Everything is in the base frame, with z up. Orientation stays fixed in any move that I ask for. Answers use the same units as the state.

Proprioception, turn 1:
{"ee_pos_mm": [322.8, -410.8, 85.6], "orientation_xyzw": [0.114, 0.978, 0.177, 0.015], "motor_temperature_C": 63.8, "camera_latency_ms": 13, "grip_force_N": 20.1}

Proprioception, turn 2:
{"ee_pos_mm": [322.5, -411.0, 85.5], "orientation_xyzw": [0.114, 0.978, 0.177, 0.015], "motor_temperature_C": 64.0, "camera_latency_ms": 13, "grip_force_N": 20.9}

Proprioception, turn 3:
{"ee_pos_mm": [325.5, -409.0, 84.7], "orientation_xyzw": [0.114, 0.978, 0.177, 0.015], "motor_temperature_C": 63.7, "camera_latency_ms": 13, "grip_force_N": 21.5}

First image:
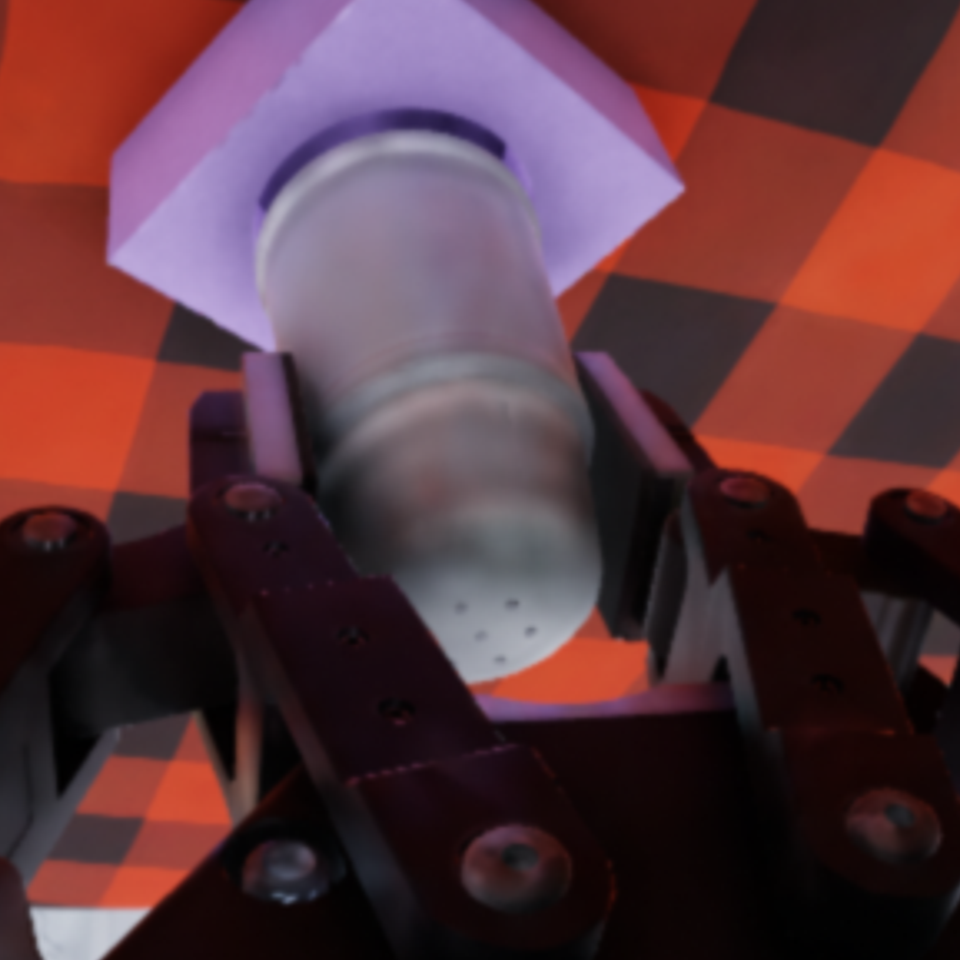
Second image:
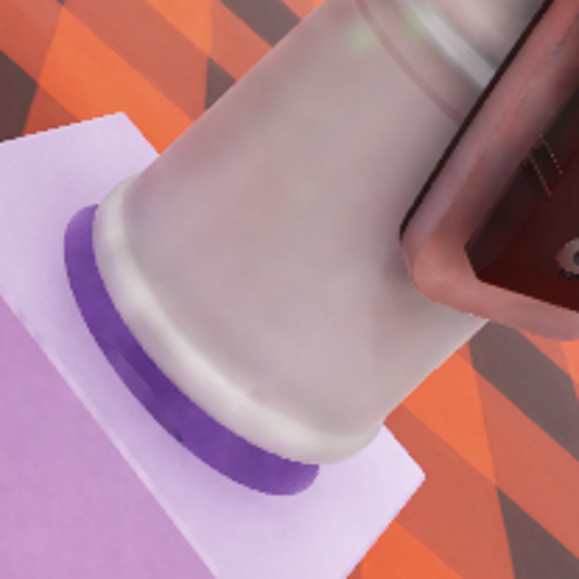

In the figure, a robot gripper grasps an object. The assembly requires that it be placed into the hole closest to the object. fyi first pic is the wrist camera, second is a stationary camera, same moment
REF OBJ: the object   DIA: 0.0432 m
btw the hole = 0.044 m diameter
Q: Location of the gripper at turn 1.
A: [322.8, -410.8, 85.6]

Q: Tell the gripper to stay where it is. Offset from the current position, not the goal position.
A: [0.0, 0.0, 0.0]

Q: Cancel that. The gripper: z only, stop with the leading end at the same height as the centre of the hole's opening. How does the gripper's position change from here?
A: [0.0, 0.0, -5.6]
